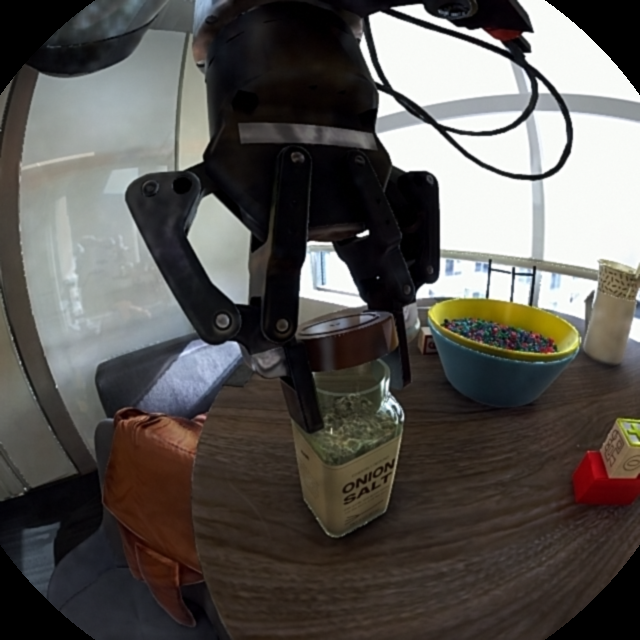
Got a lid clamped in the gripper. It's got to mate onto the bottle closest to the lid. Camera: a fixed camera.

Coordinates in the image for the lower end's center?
(344, 352)

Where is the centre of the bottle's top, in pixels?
(345, 370)

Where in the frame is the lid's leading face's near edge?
(342, 370)

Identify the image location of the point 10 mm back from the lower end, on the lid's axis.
(339, 328)

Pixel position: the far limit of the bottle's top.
(344, 351)

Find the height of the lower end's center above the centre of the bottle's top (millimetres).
9 mm

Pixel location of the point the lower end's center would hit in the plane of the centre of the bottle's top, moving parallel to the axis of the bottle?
(344, 369)

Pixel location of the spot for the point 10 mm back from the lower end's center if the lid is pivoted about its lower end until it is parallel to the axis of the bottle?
(344, 329)

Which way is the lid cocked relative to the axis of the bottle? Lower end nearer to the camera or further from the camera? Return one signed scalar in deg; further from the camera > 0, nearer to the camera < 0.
-10

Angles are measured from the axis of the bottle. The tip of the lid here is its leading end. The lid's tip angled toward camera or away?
toward

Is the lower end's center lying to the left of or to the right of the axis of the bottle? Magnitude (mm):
0 mm

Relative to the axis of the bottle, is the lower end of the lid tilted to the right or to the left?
right

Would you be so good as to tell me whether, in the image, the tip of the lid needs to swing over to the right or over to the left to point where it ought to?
It needs to swing 11° over to the left.
